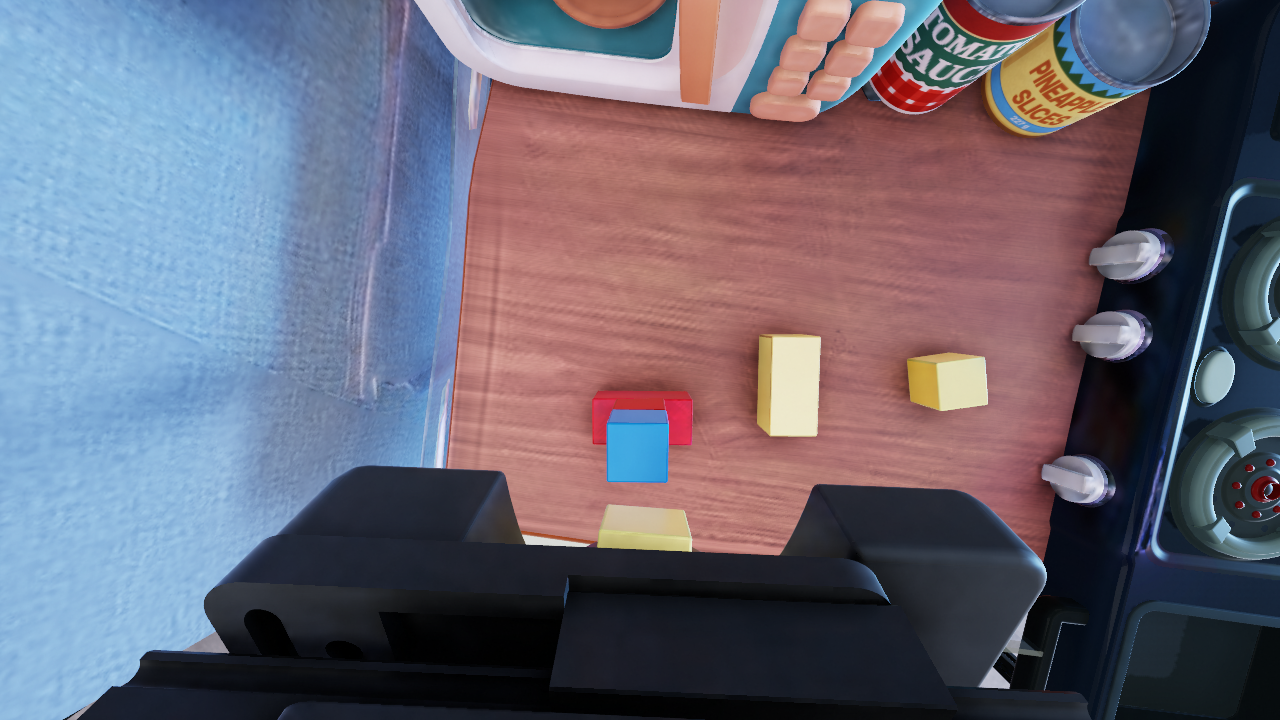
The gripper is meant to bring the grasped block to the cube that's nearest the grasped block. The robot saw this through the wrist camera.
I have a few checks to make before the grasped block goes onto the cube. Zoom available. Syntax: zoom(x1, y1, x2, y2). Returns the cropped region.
zoom(510, 430, 760, 680)
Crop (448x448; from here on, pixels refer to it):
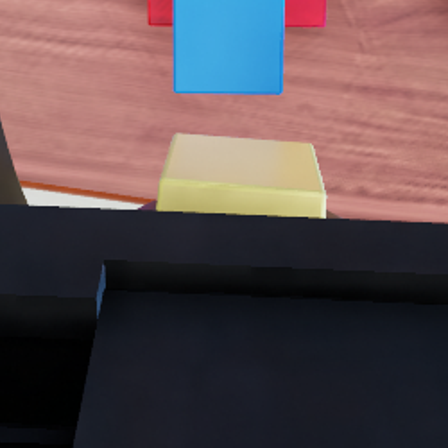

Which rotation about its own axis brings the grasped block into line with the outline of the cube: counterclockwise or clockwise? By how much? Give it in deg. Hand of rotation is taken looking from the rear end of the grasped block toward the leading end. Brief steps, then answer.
Across its leading end, its midline runs from [166, 199] to [308, 210]
Matched to the cube, that would run from [166, 203] to [309, 206]
So it's rolled about 3° clockwise
Answer: 3° counterclockwise

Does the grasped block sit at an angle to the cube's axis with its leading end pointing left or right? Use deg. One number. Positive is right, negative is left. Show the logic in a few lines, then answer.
Leading end at [237, 204]
10 mm back along its center line: [237, 223]
If it were straight, that would be at [237, 231]
The difference has a component of 0.0 px left
At about 4.96 px/mm, that's 0.0 / 4.96 = 0.0 mm
Its rear end leans asin(0.0 / 10) = 0° that way
Answer: 0

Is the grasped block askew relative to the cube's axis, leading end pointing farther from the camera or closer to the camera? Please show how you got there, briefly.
If it were straight, the grasped block would be seen about 29° from end-on
It's seen about 21° from end-on
Its rear end leans 29 - 21 = 8° closer to the camera, so its leading end points farther from the camera
Answer: farther

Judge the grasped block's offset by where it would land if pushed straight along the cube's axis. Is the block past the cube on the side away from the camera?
Yes

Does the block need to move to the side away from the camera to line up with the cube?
No

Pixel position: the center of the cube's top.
[228, 41]

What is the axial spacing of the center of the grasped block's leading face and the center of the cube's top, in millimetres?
35.9

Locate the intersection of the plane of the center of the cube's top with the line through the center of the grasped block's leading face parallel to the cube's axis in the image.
[238, 131]
